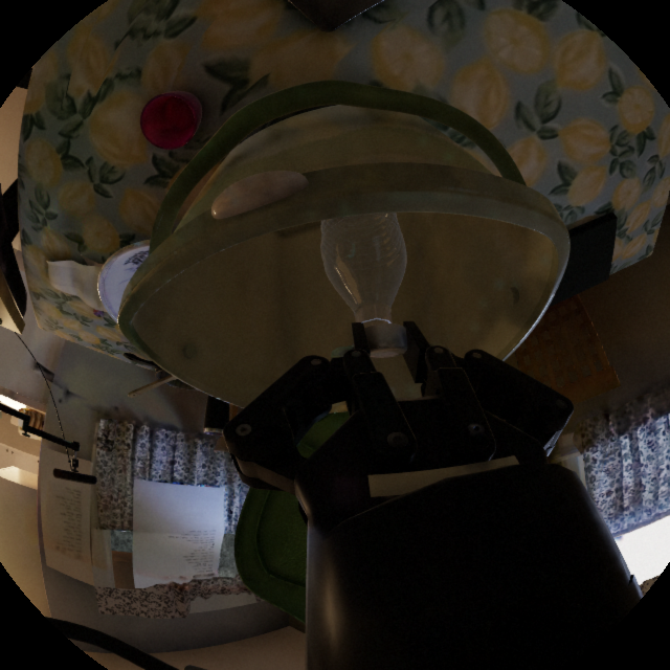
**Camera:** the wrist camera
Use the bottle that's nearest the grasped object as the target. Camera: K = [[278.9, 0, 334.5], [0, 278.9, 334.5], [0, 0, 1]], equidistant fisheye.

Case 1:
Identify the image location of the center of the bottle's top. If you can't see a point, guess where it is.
(374, 327)
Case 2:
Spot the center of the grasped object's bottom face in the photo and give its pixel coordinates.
(383, 330)
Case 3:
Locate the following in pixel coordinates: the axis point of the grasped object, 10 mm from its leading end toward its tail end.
(384, 346)
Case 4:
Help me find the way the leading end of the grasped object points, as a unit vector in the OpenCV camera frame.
[-0.02, -0.95, 0.30]
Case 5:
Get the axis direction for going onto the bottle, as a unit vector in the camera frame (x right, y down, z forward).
[-0.04, -0.88, 0.47]
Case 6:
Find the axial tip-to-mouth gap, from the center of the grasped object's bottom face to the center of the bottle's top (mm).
3.6 mm
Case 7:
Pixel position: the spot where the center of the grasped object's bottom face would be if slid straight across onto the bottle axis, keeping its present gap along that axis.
(375, 332)
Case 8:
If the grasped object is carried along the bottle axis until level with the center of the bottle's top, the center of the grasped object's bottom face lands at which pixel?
(382, 325)
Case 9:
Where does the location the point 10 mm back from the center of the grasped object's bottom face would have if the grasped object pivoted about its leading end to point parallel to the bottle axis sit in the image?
(385, 345)
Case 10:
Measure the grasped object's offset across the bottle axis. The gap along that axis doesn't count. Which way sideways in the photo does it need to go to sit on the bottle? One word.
left
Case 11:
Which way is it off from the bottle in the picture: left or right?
Right
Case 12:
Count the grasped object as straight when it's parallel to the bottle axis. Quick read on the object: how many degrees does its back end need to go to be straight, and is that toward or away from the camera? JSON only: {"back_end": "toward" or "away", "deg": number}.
{"back_end": "toward", "deg": 10}
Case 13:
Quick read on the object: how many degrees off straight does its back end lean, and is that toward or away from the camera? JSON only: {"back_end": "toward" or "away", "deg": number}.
{"back_end": "away", "deg": 10}
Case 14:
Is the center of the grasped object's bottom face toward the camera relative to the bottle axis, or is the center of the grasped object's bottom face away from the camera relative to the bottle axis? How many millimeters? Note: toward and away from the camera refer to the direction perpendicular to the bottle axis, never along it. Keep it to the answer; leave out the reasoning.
Toward, 1.6 mm
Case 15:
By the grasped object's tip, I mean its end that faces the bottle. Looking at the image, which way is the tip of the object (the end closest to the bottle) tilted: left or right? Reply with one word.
right
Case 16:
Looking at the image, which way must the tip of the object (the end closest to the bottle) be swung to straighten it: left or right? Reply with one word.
left
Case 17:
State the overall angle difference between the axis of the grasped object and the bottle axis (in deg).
10°
